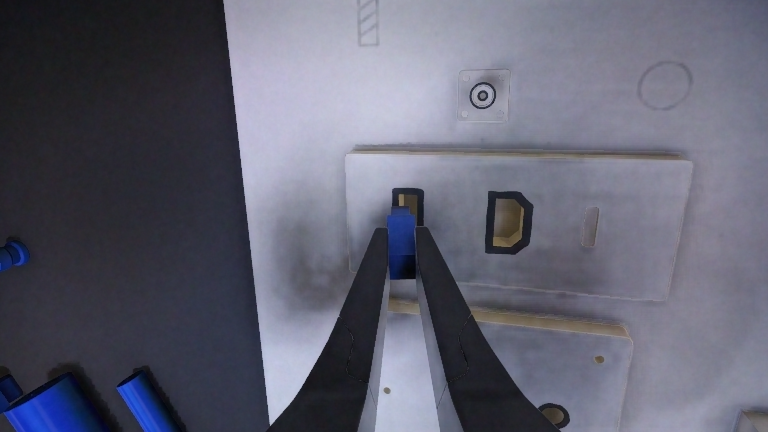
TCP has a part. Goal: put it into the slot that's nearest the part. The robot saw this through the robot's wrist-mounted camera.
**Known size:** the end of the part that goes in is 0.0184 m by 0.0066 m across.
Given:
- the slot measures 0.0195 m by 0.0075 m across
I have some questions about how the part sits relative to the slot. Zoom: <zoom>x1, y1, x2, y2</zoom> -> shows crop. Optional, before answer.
<zoom>340, 180, 460, 300</zoom>
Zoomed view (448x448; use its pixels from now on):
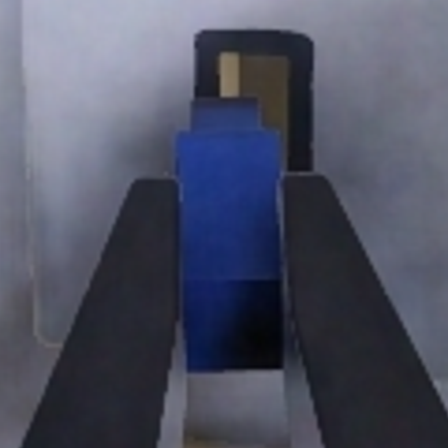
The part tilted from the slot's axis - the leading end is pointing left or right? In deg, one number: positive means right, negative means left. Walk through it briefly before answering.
Leading end at (226, 177)
20 mm back along its center line: (232, 289)
If it were straight, that would be at (182, 243)
The difference has a component of 48.8 px right
At about 10.95 px/mm, that's 48.8 / 10.95 = 4.5 mm
Its rear end leans asin(4.5 / 20) = 13° that way, so its leading end points left
Answer: -13
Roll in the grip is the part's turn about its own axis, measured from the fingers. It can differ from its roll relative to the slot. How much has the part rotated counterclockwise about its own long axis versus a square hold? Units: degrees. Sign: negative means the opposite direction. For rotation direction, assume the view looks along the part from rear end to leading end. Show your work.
Across its leading end, its midline runs from (194, 178) to (259, 176)
Square in the fingers, that would run from (194, 178) to (259, 176)
So it's rolled about 0°
Answer: 0
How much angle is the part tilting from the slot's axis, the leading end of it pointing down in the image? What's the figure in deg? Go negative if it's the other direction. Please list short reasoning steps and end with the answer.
Leading end at (226, 177)
20 mm back along its center line: (232, 289)
If it were straight, that would be at (182, 243)
The difference has a component of 45.0 px down in the image
At about 10.43 px/mm, that's 45.0 / 10.43 = 4.3 mm
Its rear end leans asin(4.3 / 20) = 12° that way, so its leading end points up in the image
Answer: -12
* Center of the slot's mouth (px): (252, 146)
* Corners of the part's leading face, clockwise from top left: (191, 97), (258, 95), (260, 252), (197, 253)
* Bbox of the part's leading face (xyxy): [191, 95, 260, 253]
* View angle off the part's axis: 30°
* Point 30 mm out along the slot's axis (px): (187, 245)
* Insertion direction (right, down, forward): [0.24, -0.27, 0.93]
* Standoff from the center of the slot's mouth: 3.3 mm
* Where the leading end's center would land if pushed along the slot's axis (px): (233, 167)
